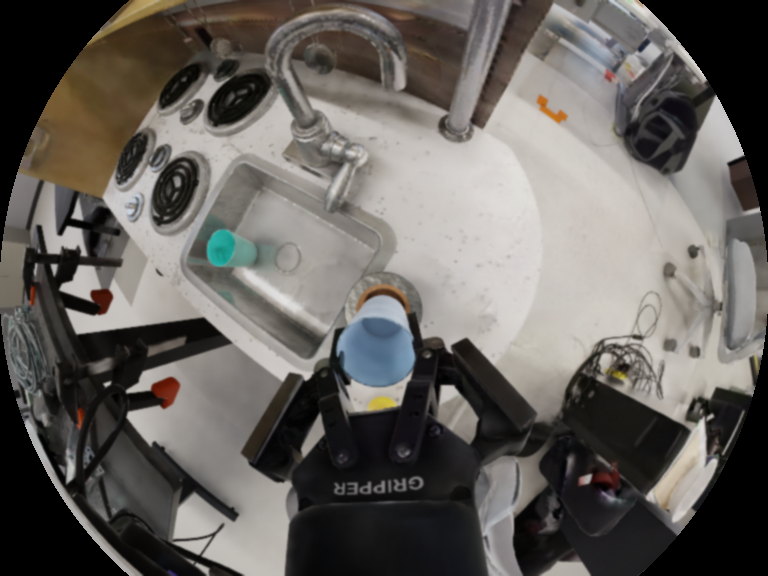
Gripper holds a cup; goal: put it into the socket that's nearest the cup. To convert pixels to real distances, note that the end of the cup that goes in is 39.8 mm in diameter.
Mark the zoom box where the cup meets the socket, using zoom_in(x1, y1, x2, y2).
zoom_in(330, 270, 440, 380)
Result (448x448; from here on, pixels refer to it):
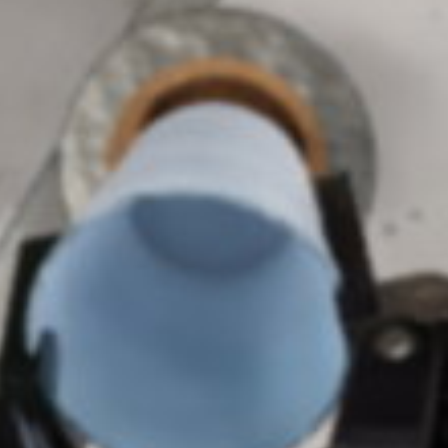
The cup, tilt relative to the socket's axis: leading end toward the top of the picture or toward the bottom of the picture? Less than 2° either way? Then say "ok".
Up
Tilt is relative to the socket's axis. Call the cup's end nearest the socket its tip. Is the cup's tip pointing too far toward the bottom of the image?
No
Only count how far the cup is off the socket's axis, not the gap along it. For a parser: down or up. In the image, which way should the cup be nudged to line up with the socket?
up
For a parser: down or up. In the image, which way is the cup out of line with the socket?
down
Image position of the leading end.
[214, 191]
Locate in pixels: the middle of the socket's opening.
[216, 167]
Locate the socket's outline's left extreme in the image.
[124, 166]
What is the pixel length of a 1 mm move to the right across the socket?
4.5
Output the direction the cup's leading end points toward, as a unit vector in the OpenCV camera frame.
[0.05, -0.23, 0.97]
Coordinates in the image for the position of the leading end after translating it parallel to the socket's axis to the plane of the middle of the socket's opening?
[219, 183]
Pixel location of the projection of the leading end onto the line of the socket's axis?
[210, 173]
